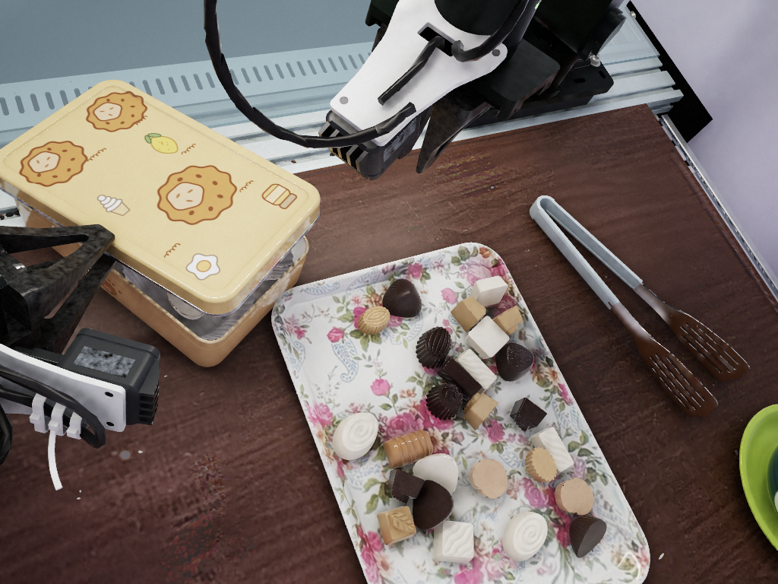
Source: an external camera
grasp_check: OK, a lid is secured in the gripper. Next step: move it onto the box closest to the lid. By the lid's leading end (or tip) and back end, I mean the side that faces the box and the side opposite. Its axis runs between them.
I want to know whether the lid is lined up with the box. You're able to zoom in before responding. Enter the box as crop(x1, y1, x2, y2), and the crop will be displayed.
crop(0, 60, 450, 510)
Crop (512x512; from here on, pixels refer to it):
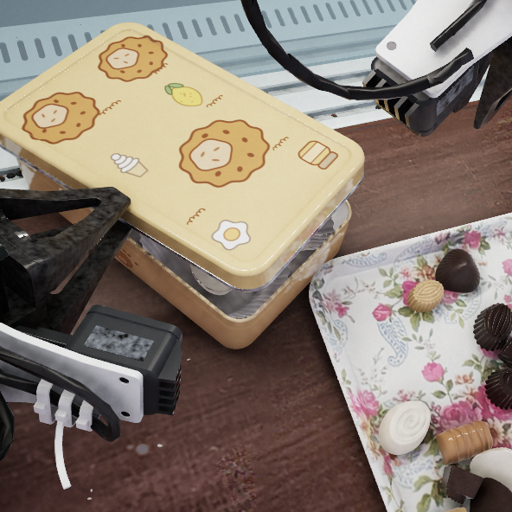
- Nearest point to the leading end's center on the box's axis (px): (187, 155)
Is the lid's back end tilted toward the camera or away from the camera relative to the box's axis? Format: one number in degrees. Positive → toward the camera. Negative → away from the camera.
-8.6
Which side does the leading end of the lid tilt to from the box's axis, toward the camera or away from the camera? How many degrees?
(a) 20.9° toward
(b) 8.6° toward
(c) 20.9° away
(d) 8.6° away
b
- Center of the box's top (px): (188, 174)
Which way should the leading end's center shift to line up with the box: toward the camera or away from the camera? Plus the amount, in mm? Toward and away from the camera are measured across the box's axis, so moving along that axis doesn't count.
1 mm toward
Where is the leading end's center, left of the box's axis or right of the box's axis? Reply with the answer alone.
Left
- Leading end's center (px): (186, 153)
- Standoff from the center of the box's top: 22 mm
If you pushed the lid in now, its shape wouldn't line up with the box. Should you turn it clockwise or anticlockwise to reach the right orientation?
Turn it clockwise.
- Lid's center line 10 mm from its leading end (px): (183, 142)
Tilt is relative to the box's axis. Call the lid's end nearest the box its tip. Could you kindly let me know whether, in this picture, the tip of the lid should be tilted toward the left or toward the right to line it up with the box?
The tip should be tilted toward the left.
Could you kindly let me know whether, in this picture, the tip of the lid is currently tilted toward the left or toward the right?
The tip is tilted toward the right.
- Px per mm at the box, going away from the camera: 1.4
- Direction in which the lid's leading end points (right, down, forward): [-0.16, 0.55, 0.82]
